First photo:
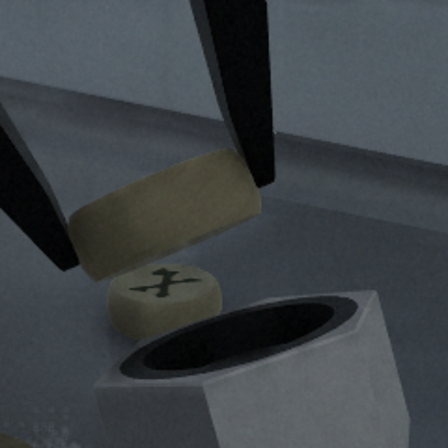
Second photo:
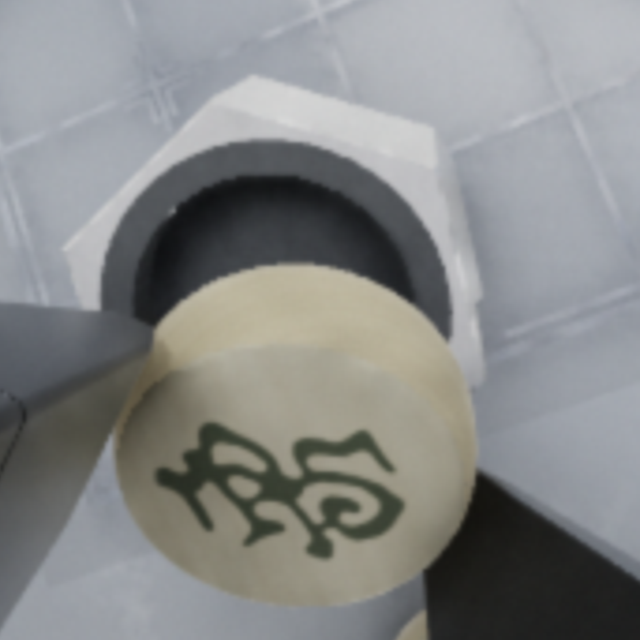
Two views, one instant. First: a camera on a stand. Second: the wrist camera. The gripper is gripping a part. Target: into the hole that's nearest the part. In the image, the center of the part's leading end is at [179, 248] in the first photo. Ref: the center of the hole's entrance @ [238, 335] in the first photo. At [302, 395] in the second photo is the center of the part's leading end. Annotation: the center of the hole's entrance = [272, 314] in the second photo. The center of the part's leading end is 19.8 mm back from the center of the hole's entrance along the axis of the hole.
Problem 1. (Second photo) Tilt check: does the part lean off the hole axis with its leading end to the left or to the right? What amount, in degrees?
6 deg left

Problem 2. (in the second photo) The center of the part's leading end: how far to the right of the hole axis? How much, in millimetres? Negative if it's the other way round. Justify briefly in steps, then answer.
Leading end at [302, 395], hole at [272, 314]
Gap along the axis ≈ 19.8 mm
Pushed straight in, it lands at [322, 325]
Its miss has a component of 51.2 px to the right
Scale that way ≈ 7.55 px/mm
Offset = 51.2 / 7.55 = 6.8 mm
Answer: 6.8

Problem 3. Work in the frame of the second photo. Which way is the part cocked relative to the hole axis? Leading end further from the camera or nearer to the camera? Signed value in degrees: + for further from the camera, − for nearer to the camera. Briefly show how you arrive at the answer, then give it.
If it were straight, the part would be seen about 28° from end-on
It's seen about 40° from end-on
Its tail end leans 40 - 28 = 12° further from the camera, so its leading end points nearer to the camera
Answer: -12
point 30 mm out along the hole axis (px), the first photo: [197, 186]
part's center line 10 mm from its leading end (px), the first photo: [158, 199]
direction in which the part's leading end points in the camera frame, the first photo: [0.40, 0.92, -0.02]
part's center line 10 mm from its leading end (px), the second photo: [292, 462]
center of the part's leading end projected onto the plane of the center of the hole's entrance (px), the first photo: [206, 346]

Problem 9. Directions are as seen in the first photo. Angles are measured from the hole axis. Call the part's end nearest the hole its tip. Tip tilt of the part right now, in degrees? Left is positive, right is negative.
-8°

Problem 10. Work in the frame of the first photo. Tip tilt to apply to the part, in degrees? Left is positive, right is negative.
+8°
